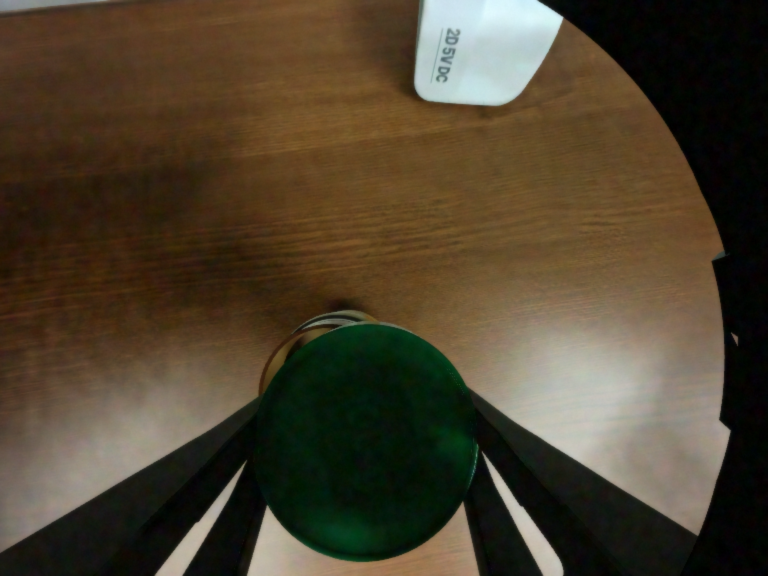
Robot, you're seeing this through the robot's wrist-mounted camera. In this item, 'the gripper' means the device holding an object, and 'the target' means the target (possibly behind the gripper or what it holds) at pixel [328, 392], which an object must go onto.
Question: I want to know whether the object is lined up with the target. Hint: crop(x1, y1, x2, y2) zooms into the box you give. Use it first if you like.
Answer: crop(180, 200, 550, 570)
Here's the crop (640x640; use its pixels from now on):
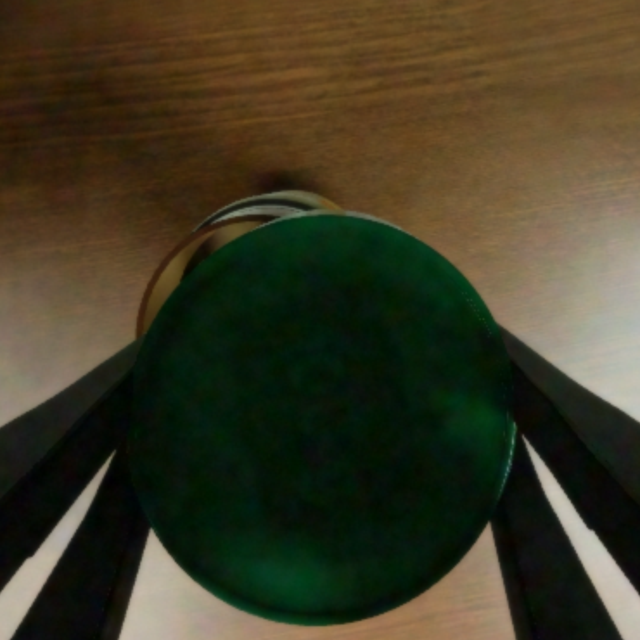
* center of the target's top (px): (256, 333)
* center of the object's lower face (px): (327, 360)
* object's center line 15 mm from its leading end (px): (325, 397)
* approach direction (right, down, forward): [-0.03, 0.05, 1.00]
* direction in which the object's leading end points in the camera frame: [-0.04, 0.08, 1.00]
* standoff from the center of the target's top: 11 mm
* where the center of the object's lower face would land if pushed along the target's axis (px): (329, 338)
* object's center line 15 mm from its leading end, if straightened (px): (325, 399)
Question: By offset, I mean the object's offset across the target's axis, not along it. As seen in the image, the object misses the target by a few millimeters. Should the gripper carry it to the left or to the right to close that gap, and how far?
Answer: To the left, 18 mm
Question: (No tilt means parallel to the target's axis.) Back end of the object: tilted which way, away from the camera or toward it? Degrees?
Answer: Toward the camera, 1.7°
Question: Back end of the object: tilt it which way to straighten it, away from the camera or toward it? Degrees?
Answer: Away from the camera, 1.7°
